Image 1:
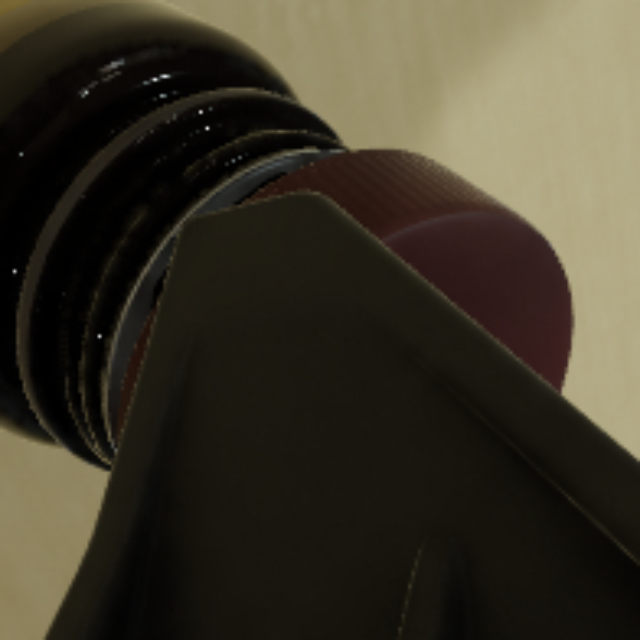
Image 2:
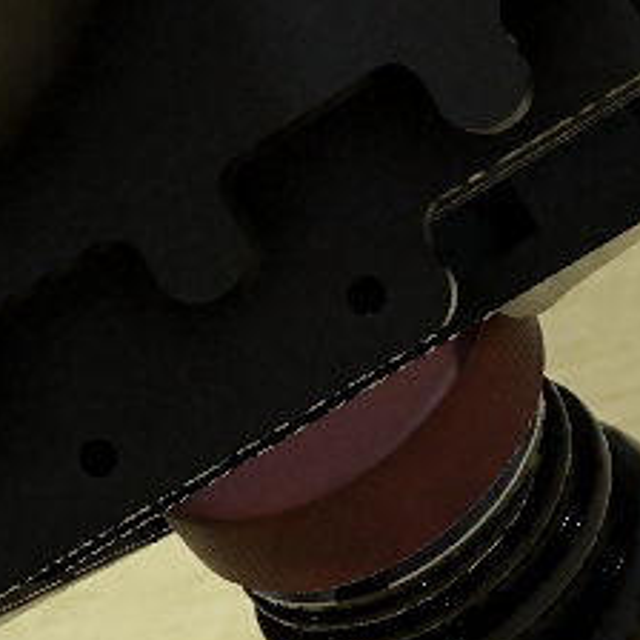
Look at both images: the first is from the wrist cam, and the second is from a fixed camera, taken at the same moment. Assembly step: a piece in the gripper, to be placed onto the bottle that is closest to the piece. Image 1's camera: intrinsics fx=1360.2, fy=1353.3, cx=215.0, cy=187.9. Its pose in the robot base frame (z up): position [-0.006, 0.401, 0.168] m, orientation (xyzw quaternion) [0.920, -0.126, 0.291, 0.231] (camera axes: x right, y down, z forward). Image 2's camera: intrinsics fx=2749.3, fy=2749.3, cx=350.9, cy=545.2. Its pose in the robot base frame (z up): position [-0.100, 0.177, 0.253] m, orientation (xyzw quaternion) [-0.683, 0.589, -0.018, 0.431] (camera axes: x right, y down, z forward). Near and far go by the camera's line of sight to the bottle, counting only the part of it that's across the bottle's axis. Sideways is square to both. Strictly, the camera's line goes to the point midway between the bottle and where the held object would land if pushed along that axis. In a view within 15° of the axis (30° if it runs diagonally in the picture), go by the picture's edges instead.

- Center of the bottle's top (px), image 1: (279, 339)
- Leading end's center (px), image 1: (317, 359)
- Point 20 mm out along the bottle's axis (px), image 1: (438, 448)
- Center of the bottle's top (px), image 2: (373, 454)
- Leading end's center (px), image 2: (355, 420)
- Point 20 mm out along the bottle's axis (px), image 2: (270, 318)
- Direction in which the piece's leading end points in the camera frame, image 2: [0.47, 0.56, 0.68]
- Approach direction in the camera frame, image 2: [0.48, 0.61, 0.63]
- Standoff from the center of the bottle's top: 4.4 mm
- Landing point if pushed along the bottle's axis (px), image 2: (377, 448)
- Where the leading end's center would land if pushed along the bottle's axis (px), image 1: (285, 338)
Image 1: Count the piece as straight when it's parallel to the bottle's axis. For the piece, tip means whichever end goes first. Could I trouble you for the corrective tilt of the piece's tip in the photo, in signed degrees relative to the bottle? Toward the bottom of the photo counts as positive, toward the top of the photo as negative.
+4°
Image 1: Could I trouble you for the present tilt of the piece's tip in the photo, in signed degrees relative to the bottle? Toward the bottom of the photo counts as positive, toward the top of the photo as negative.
-4°
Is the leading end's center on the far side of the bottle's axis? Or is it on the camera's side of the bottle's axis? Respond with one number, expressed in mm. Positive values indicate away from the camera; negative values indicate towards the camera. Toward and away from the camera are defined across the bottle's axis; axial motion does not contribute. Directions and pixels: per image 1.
0.6
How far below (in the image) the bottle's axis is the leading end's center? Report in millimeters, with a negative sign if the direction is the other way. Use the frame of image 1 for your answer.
-0.4
